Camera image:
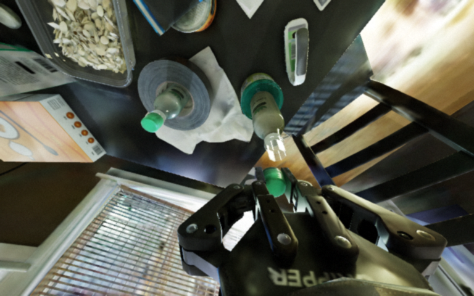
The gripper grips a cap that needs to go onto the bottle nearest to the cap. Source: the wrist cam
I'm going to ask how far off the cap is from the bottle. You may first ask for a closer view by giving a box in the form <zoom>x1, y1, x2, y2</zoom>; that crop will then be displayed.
<zoom>210, 130, 310, 230</zoom>
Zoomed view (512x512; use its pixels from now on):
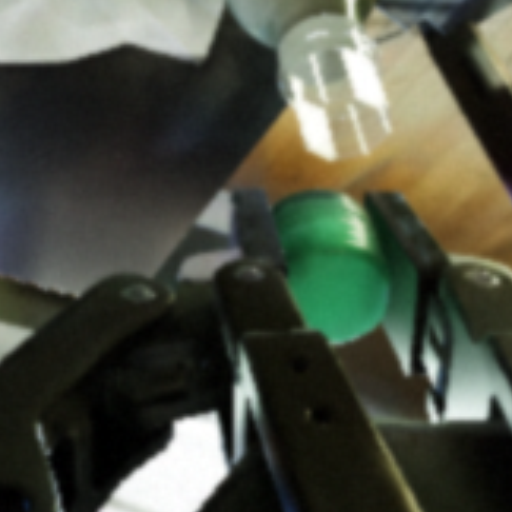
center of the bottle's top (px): (346, 128)
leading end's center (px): (313, 235)
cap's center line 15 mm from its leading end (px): (325, 280)
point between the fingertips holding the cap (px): (311, 228)
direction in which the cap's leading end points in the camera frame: [0.06, -0.43, 0.90]
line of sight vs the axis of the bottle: 44°
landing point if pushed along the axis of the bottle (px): (302, 180)
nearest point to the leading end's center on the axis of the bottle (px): (362, 183)
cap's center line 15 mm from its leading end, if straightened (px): (325, 292)
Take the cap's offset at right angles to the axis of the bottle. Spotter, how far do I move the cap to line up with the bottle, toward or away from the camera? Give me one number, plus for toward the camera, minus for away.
+14.0 mm
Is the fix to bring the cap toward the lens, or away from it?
Toward the lens, 14.0 mm.
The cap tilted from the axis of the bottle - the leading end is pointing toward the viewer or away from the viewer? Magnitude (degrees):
14° away
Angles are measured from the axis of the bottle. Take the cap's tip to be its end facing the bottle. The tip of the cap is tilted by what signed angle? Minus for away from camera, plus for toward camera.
-14°
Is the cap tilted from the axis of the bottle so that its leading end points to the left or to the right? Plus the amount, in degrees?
2° left
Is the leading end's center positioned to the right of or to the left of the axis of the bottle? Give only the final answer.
left
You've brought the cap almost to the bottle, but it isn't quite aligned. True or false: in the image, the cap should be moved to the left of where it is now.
False
